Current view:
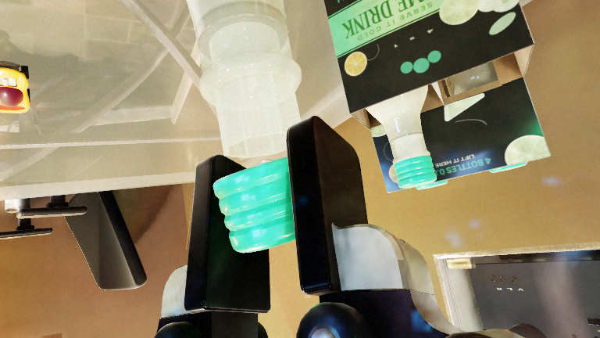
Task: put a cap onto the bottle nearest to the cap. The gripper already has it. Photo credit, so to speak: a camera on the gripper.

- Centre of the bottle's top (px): (263, 146)
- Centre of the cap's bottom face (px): (263, 166)
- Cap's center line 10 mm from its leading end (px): (275, 205)
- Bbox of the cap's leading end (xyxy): [211, 150, 313, 182]
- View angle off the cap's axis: 87°
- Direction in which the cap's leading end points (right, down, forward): [-0.31, -0.95, 0.02]
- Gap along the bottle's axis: 4 mm
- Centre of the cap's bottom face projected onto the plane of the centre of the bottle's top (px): (260, 149)
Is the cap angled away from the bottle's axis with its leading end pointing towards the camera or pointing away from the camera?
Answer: Towards
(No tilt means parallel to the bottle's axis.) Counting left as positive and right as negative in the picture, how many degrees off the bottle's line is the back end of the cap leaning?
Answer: -7°
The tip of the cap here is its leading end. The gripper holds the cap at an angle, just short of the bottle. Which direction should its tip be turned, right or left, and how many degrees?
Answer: Right, 7 degrees
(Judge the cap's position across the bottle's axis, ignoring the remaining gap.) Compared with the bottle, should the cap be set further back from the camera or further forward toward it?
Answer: Further forward
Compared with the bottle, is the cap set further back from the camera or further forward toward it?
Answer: Further back
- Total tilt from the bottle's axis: 11°
